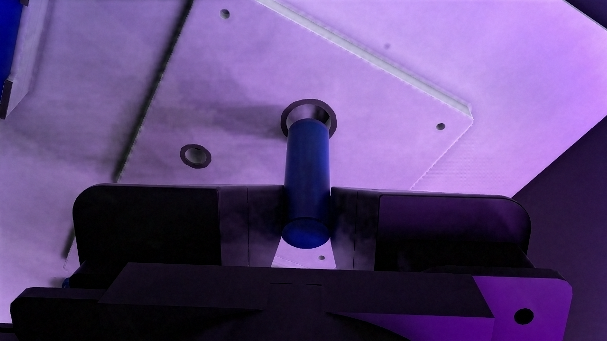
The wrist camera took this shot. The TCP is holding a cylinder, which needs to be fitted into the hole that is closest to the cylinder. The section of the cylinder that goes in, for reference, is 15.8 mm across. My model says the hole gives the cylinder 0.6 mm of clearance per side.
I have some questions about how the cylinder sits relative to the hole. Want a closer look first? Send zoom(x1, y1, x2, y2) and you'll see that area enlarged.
zoom(190, 0, 420, 230)
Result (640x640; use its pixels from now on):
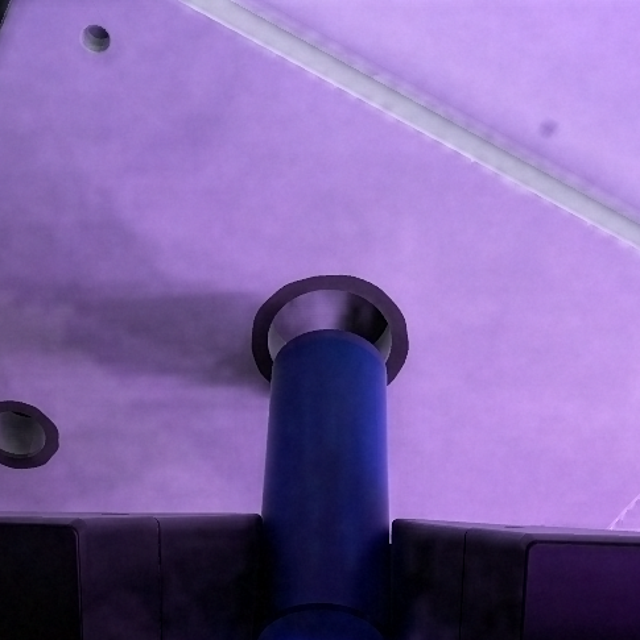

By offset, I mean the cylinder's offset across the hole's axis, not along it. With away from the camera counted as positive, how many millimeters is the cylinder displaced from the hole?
2.8 mm

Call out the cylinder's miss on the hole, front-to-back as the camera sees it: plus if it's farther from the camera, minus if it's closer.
+2.8 mm

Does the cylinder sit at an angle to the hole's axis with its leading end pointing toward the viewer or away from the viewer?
Toward

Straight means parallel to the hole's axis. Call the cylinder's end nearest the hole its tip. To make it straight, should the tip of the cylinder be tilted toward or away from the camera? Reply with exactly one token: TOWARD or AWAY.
AWAY
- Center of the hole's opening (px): (329, 342)
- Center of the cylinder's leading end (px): (329, 372)
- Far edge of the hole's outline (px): (328, 392)
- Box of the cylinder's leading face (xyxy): [272, 327, 386, 414]
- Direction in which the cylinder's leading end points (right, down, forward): [0.02, -0.70, 0.72]
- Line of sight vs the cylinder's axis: 40°
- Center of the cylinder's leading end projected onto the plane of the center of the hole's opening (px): (329, 358)
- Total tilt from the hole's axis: 4°
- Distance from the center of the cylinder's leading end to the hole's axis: 2.8 mm
